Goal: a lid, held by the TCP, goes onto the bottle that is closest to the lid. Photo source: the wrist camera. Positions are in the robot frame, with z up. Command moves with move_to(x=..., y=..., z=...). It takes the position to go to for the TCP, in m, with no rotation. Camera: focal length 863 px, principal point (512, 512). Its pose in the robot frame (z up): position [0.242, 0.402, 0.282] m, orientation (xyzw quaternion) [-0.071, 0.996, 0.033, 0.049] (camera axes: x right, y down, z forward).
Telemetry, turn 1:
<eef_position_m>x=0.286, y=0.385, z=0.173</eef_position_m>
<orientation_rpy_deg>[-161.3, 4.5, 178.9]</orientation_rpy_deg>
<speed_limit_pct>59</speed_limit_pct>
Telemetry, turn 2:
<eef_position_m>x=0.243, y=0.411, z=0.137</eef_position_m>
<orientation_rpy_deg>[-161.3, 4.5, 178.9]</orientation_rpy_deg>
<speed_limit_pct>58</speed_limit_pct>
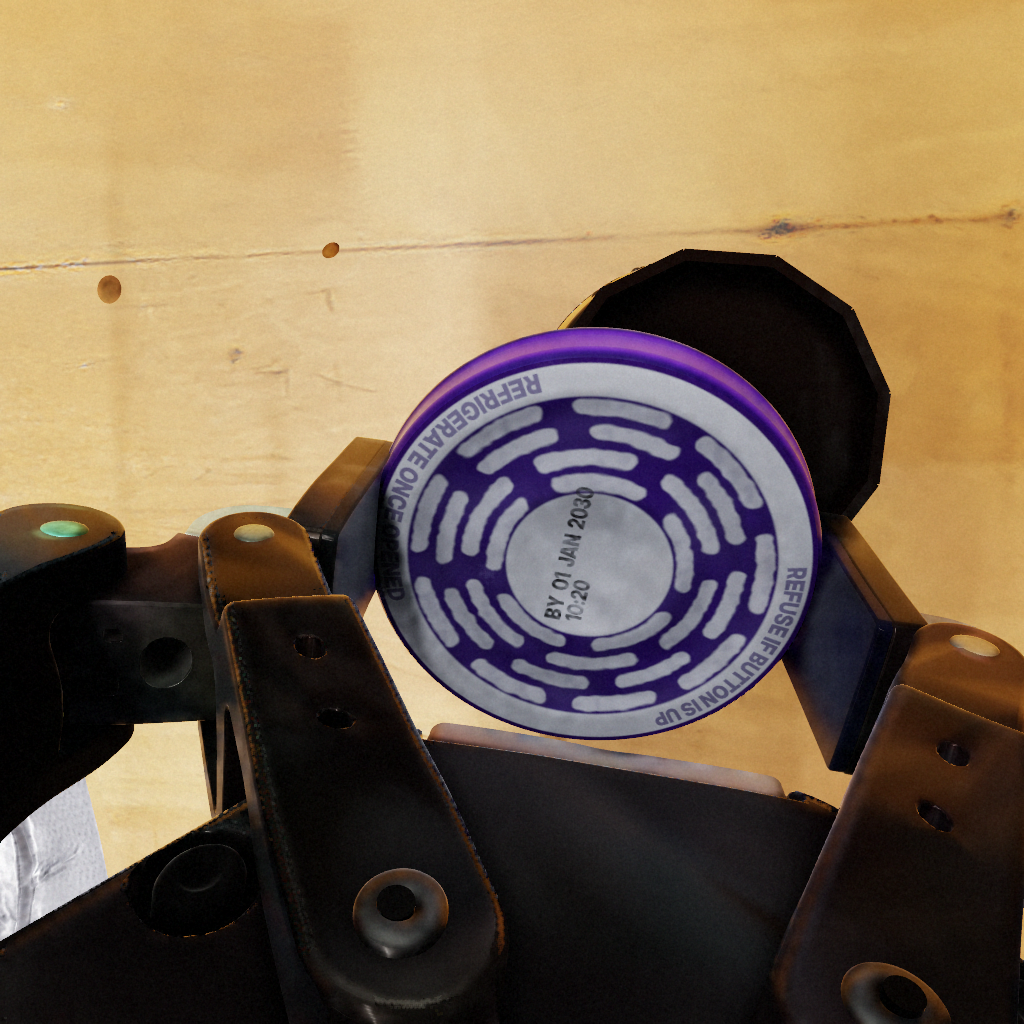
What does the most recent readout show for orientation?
[-161.3, 4.5, 178.9]
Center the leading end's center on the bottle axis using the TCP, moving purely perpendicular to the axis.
move_to(x=0.225, y=0.390, z=0.137)
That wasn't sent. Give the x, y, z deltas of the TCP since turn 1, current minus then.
x=-0.043, y=0.026, z=-0.036
